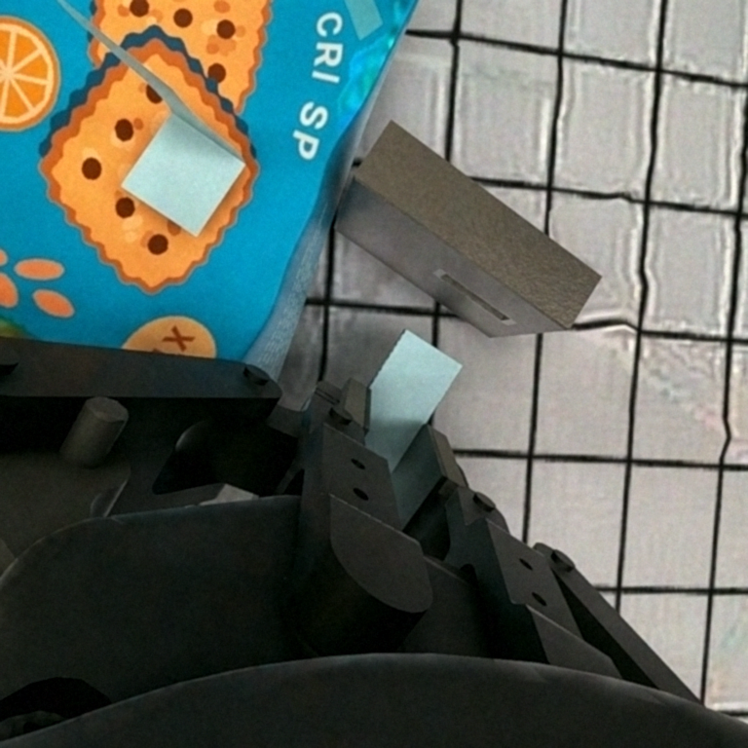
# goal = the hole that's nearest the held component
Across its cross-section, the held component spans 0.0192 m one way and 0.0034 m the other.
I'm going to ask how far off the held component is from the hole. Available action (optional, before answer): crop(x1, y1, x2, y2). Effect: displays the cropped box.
crop(250, 150, 570, 470)
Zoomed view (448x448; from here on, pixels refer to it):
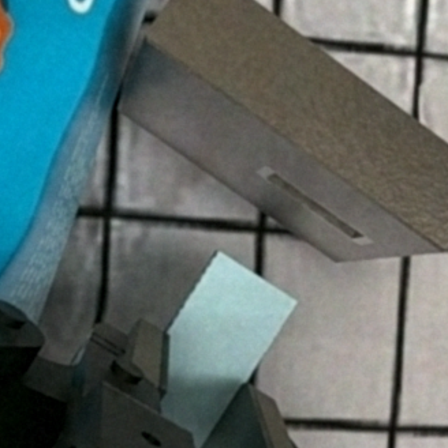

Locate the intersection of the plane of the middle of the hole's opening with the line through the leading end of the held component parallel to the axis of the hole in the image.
[309, 195]

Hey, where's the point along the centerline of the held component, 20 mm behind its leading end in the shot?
[203, 360]

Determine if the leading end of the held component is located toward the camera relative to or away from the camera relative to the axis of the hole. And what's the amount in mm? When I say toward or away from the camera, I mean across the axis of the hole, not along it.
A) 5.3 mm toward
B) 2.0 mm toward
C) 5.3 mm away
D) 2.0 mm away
A

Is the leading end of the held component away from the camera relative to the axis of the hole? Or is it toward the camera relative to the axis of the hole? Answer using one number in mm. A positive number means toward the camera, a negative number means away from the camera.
+5.3

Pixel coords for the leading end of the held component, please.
[257, 276]

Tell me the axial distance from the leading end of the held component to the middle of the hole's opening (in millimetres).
19.5 mm

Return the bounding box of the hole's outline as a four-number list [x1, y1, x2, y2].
[264, 172, 365, 238]

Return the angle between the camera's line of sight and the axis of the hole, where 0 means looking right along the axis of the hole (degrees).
74.6°

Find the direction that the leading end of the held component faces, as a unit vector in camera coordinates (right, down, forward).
[0.53, -0.84, -0.04]

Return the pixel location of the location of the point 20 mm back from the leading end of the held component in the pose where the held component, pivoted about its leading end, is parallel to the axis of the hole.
[202, 360]

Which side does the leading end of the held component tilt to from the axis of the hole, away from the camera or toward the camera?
toward

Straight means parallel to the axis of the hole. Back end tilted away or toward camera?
away

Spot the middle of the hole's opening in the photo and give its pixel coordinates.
[314, 206]
